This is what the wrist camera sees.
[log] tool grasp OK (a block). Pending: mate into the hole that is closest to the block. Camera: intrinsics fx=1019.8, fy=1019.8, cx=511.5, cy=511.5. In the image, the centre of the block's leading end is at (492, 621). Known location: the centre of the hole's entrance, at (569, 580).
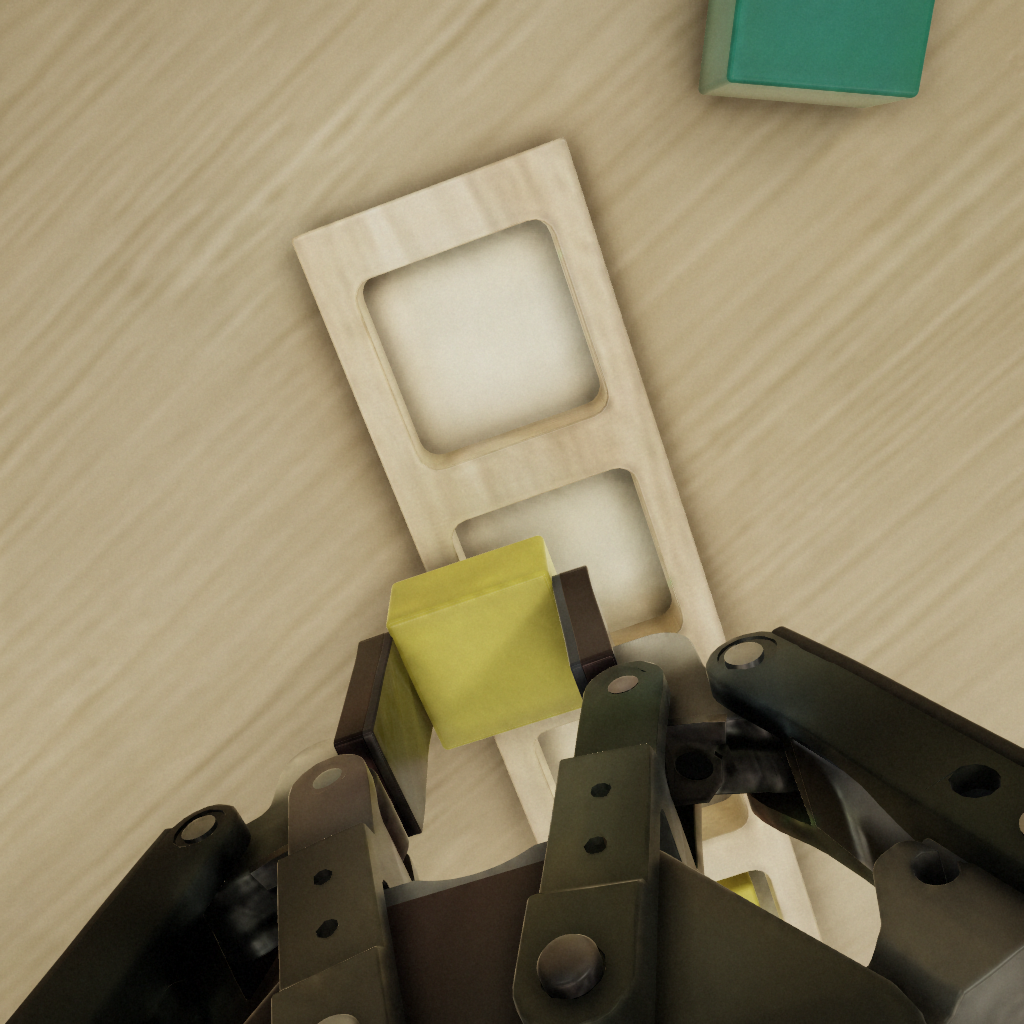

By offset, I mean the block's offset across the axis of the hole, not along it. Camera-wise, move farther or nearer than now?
Nearer

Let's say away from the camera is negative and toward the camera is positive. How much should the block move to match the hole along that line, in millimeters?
+4 mm

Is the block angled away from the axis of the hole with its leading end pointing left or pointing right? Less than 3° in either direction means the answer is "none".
none

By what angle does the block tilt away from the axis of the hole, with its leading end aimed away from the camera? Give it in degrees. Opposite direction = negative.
-6

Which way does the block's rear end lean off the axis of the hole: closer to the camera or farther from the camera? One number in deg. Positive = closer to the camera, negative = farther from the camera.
-6

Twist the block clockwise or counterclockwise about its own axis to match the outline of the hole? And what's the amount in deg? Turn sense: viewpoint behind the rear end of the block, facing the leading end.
0°

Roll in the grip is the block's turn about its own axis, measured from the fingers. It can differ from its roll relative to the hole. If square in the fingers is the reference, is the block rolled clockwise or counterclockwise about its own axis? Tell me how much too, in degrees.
0°

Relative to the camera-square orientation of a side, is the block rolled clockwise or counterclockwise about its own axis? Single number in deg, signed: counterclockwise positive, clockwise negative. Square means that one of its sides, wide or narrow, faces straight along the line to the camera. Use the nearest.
18
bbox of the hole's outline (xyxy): [445, 462, 687, 691]
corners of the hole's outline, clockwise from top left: (445, 527), (632, 462), (687, 632), (510, 691)
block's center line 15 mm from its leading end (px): (493, 661)
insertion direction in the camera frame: [-0.04, -0.30, 0.95]
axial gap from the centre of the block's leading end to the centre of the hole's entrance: 5 mm
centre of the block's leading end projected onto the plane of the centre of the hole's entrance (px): (491, 611)
